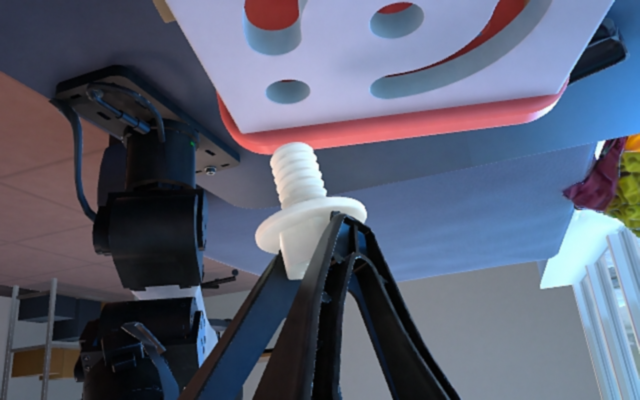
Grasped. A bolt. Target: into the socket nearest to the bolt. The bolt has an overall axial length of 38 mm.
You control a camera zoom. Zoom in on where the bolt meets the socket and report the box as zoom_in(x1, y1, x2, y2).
zoom_in(50, 0, 420, 370)
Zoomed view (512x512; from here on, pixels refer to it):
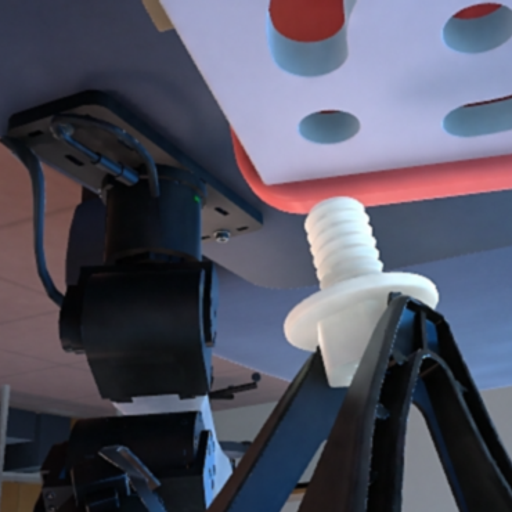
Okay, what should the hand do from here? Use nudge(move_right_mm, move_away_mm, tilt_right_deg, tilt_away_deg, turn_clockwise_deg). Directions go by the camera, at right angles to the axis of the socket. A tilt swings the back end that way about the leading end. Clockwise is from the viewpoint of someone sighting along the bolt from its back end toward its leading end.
nudge(0.5, 8.9, -9, 5, 0)
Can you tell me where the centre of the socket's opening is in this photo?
[329, 127]
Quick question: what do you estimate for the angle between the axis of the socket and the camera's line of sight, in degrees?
58°
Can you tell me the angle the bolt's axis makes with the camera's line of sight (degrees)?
60°
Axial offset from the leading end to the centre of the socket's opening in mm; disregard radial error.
26.7 mm
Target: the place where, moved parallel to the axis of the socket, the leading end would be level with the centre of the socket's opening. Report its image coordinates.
[325, 107]
